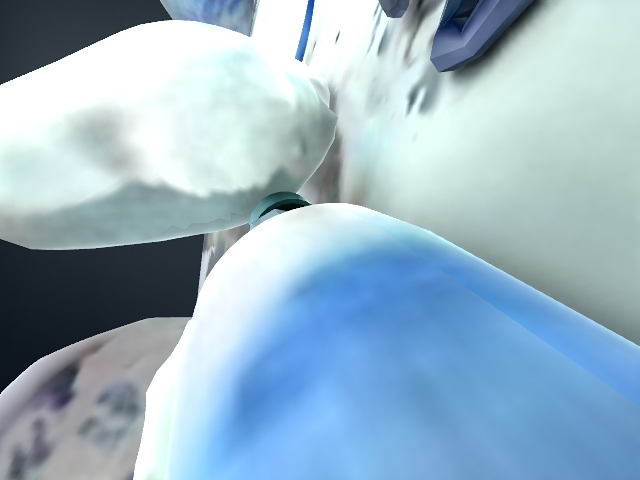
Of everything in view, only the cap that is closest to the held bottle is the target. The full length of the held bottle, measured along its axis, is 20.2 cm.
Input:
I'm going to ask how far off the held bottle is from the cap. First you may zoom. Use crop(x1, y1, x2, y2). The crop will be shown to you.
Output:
crop(170, 150, 470, 450)
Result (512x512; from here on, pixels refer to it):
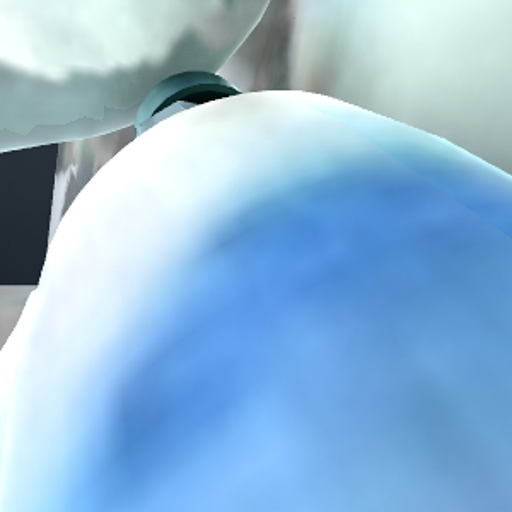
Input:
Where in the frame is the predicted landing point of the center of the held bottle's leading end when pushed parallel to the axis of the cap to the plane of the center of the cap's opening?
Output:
(183, 148)
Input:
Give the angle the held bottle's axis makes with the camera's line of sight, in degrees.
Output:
27.3
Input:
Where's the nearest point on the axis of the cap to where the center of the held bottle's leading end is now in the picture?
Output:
(208, 149)
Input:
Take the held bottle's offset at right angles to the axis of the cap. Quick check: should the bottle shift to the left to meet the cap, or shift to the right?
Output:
It should shift to the right.
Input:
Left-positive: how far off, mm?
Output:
6 mm
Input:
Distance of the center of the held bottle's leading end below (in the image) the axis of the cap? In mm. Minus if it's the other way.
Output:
0
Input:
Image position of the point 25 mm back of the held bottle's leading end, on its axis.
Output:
(211, 200)
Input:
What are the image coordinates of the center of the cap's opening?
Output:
(205, 145)
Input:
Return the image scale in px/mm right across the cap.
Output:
3.7
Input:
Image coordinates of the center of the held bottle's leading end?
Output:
(185, 153)
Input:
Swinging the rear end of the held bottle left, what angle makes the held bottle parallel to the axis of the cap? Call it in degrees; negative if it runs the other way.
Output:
-0.9
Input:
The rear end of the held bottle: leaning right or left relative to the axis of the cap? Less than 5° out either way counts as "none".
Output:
none
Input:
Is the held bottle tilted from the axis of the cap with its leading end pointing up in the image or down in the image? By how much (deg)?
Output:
0.6° up
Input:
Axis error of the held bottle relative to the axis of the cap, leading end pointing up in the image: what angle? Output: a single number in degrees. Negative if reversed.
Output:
0.6
